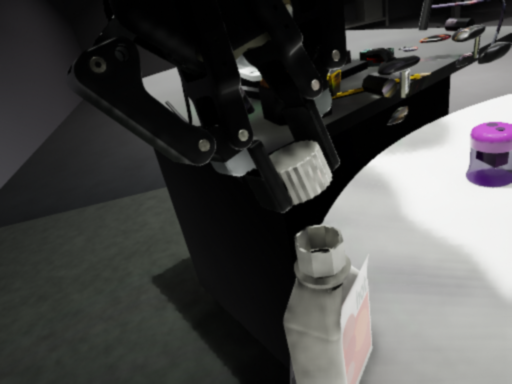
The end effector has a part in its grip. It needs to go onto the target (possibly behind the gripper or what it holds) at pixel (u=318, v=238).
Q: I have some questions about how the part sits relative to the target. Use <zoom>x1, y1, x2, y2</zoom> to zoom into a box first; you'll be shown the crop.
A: <zoom>210, 110, 390, 290</zoom>
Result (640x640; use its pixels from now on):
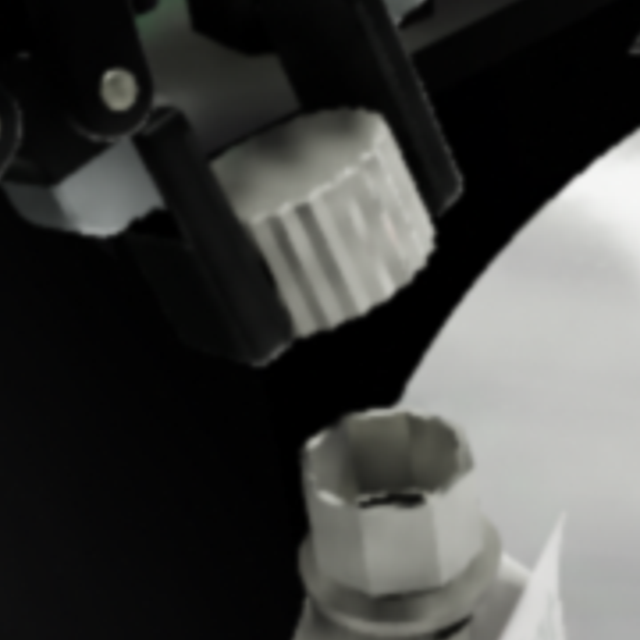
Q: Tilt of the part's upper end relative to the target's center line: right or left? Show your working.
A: Bottom at (327, 273)
10 mm back along its center line: (301, 216)
If it were straight, that would be at (318, 213)
The difference has a component of 17.8 px left
At about 7.04 px/mm, that's 17.8 / 7.04 = 2.5 mm
Its upper end leans asin(2.5 / 10) = 14° that way, so its bottom points right
Answer: left
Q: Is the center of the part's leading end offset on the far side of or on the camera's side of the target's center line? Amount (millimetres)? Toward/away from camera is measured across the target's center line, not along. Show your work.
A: Bottom at (327, 273), target at (385, 457)
Gap along the axis ≈ 30.8 mm
Pushed straight on, it lands at (353, 443)
Its miss has a component of 18.6 px away from the camera
Scale that way ≈ 3.87 px/mm
Offset = 18.6 / 3.87 = 4.8 mm
Answer: far side, 4.8 mm
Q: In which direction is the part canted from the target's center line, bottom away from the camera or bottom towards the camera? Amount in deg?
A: towards, 3°
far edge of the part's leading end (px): (323, 226)
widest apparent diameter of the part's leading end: 228 px
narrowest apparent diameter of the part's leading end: 97 px
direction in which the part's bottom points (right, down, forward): [0.43, 0.82, 0.39]
